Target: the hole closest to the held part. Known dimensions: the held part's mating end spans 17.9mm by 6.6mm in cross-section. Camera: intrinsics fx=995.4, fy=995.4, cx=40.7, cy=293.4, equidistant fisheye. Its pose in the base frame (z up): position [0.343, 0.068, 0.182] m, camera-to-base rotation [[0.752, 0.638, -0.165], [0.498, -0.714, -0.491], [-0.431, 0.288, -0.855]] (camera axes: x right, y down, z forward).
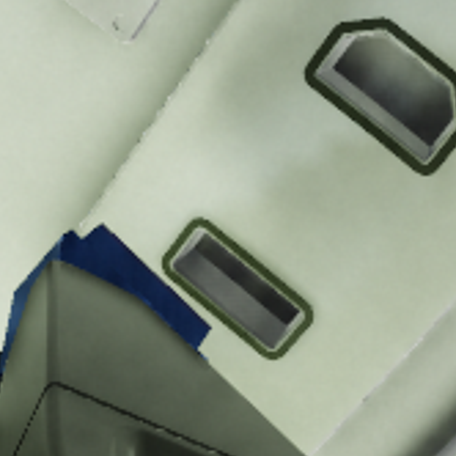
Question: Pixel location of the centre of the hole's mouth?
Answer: [236, 289]
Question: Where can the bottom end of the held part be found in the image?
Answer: [140, 292]
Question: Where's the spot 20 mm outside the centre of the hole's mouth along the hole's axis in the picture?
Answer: [196, 334]
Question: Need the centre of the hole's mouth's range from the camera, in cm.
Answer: 14.6 cm
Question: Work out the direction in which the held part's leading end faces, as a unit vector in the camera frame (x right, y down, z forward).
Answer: [0.40, -0.34, 0.85]
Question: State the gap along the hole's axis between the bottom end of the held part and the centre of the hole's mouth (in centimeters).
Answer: 2.91 cm
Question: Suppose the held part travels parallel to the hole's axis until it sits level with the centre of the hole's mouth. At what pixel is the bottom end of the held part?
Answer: [209, 234]
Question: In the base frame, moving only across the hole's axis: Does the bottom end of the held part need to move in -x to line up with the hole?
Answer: No
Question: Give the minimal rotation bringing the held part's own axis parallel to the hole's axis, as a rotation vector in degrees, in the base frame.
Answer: [-1, -3, 0]
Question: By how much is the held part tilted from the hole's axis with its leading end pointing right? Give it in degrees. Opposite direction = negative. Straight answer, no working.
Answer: -2
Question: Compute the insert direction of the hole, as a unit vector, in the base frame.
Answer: [0.00, 0.00, -1.00]
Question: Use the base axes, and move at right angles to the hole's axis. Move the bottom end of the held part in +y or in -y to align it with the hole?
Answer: -y
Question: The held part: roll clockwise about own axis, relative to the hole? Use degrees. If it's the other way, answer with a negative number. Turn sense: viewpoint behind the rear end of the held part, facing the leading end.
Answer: 6
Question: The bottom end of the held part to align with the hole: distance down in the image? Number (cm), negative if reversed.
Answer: 0.77
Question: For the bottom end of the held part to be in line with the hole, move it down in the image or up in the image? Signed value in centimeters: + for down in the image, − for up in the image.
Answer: 0.77
